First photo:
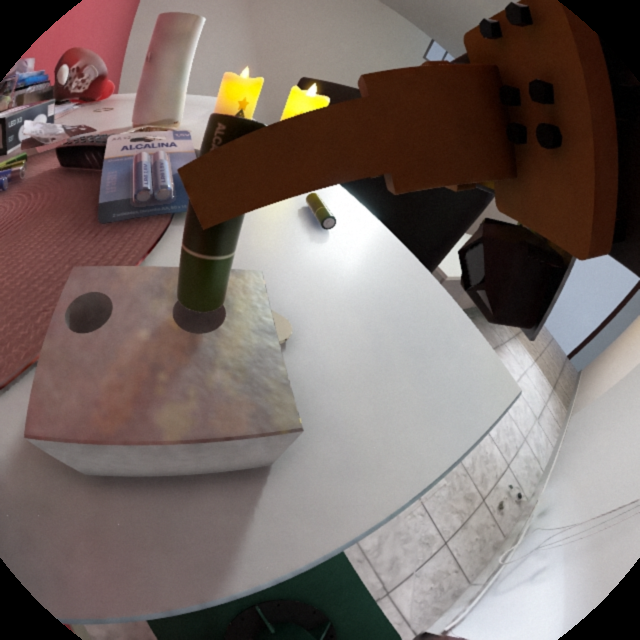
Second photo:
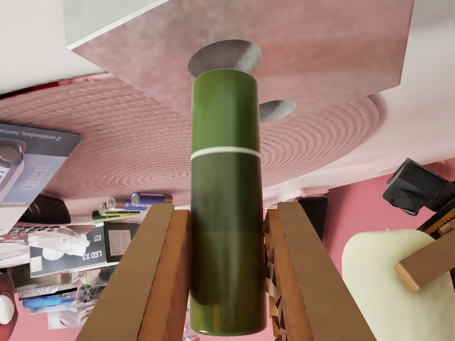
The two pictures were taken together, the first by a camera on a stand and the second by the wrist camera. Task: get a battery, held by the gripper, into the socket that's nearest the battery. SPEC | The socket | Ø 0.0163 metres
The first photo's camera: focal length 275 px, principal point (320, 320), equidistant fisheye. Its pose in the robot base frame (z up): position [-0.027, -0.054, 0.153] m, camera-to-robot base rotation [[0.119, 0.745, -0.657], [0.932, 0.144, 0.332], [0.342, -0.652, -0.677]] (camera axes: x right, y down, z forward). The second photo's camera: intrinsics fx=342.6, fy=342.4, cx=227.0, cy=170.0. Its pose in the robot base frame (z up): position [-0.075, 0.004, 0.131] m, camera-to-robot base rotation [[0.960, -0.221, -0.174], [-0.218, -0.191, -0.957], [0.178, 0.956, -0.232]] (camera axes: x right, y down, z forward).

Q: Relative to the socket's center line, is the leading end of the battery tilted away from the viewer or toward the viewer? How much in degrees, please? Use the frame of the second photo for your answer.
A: 1 deg away
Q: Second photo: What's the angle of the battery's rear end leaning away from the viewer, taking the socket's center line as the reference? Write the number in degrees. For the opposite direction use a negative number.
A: -1
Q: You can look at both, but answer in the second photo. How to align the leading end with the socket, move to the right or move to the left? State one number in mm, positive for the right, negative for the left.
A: 0.7
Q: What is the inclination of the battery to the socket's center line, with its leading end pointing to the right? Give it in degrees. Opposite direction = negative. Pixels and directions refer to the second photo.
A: 9
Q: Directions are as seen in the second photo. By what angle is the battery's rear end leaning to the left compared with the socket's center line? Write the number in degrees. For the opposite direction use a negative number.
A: 9
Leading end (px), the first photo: (200, 301)
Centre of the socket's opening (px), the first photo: (199, 311)
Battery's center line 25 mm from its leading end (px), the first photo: (214, 219)
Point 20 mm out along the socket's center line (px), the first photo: (202, 257)
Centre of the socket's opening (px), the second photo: (225, 62)
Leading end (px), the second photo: (224, 78)
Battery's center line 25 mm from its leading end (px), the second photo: (226, 192)
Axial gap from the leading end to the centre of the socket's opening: 3.7 mm
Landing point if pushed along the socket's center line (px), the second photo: (222, 63)
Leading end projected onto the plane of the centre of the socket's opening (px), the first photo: (199, 310)
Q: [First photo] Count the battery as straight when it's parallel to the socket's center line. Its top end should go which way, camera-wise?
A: Toward the camera.
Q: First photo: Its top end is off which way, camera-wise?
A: Away from the camera.
